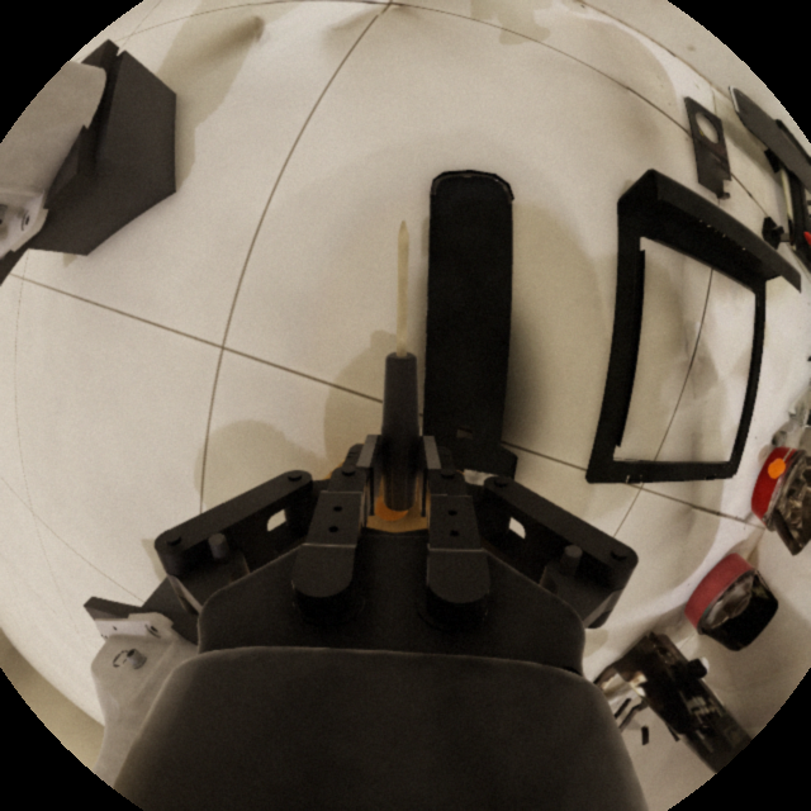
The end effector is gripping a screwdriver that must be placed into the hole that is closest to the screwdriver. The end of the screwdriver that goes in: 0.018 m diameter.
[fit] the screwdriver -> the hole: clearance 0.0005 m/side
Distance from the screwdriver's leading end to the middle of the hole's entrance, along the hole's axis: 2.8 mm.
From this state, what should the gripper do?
Tilt the screwdriver's rear end 7° closer to the camera, pivoting on its leading end. Move the screwdriver 4.6 mm left. Then push it straight in.
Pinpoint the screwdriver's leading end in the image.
[399, 503]
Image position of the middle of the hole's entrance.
[390, 506]
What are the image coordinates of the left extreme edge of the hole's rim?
[373, 506]
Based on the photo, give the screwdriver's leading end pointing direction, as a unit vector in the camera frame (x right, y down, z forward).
[-0.02, 0.89, 0.46]
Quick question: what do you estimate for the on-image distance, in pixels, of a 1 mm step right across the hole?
1.9
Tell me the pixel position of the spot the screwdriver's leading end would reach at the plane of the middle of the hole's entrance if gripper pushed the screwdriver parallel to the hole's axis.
[399, 506]
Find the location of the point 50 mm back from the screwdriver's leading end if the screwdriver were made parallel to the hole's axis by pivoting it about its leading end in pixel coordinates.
[402, 430]
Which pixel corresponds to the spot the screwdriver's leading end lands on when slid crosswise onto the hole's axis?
[390, 503]
